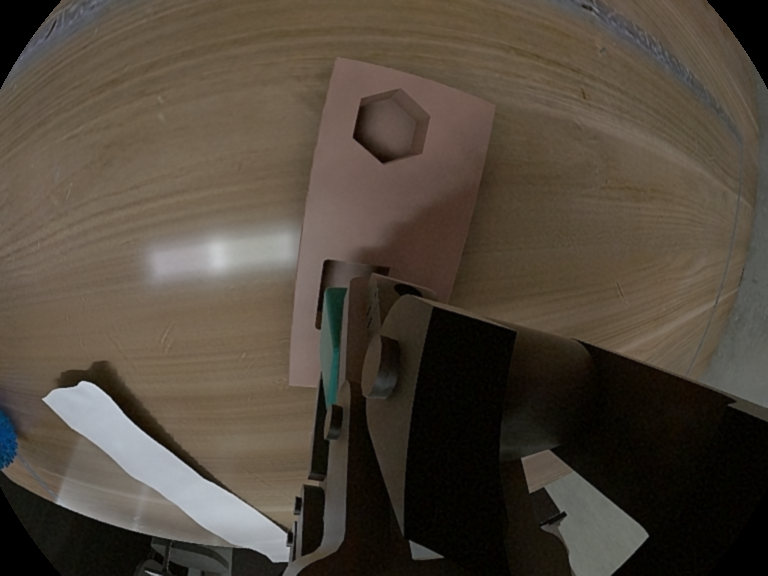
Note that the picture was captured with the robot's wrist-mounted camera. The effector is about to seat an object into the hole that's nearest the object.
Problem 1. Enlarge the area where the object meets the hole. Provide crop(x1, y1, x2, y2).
crop(270, 240, 430, 400)
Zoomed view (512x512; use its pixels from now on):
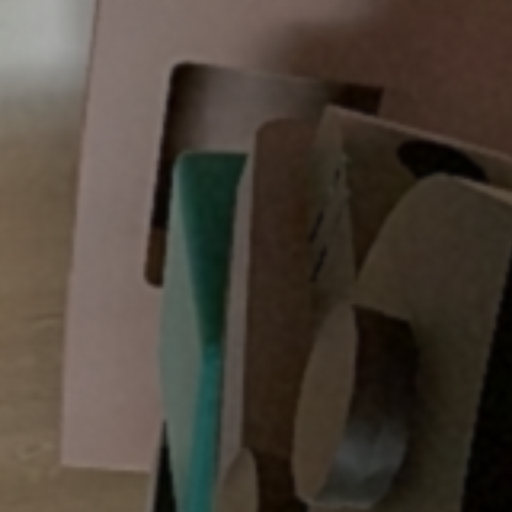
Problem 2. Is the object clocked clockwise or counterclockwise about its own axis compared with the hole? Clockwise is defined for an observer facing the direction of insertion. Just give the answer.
Counterclockwise
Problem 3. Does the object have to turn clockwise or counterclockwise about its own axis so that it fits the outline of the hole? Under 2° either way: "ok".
Clockwise
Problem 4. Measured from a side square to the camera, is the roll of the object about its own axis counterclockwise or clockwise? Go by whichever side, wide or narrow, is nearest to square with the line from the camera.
Clockwise
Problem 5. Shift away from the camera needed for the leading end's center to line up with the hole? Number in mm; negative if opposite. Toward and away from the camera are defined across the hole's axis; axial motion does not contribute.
0
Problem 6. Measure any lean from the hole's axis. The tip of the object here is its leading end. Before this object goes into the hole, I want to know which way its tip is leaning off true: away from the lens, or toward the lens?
Toward the lens
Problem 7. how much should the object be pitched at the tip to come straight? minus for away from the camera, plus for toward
-12°
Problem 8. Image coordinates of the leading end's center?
(300, 260)
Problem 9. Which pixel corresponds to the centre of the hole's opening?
(279, 191)
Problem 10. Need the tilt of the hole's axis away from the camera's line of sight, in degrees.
25°
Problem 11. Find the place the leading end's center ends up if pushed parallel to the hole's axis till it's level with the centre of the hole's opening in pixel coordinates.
(279, 192)
